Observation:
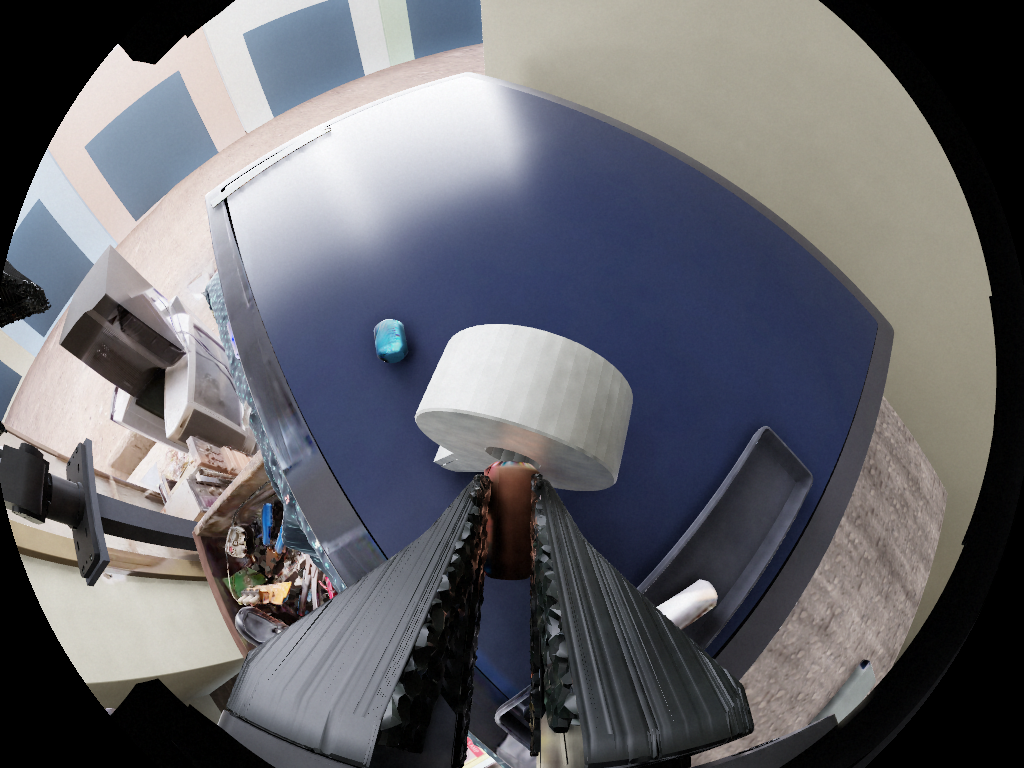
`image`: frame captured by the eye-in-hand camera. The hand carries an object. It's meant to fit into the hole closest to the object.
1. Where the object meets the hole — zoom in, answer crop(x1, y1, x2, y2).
crop(420, 420, 620, 620)
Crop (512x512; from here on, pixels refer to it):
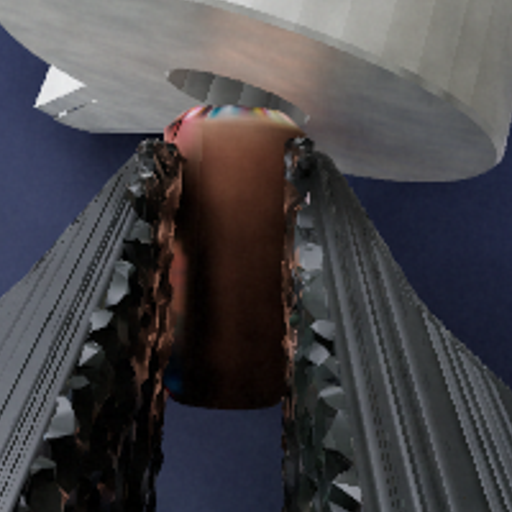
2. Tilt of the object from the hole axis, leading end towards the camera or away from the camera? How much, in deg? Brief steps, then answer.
If it were straight, the object would be seen about 78° from end-on
It's seen about 81° from end-on
Its tail end leans 81 - 78 = 3° away from the camera, so its leading end points towards the camera
Answer: towards, 3 degrees
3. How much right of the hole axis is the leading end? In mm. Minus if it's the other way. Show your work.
Leading end at (236, 113), hole at (236, 98)
Gap along the axis ≈ 2.0 mm
Pushed straight in, it lands at (241, 97)
Its miss has a component of 4.5 px right
Scale that way ≈ 8.69 px/mm
Offset = 4.5 / 8.69 = 0.5 mm
Answer: 0.5
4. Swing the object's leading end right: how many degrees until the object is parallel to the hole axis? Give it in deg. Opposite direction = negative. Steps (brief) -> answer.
Leading end at (236, 113)
30 mm back along its center line: (224, 376)
If it were straight, that would be at (151, 364)
The difference has a component of 73.8 px right
At about 9.21 px/mm, that's 73.8 / 9.21 = 8.0 mm
Its tail end leans asin(8.0 / 30) = 15° that way, so its leading end points left
Answer: 15
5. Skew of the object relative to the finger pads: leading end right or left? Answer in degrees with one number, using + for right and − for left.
0
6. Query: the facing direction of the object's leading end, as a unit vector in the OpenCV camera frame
[0.04, -0.93, 0.37]
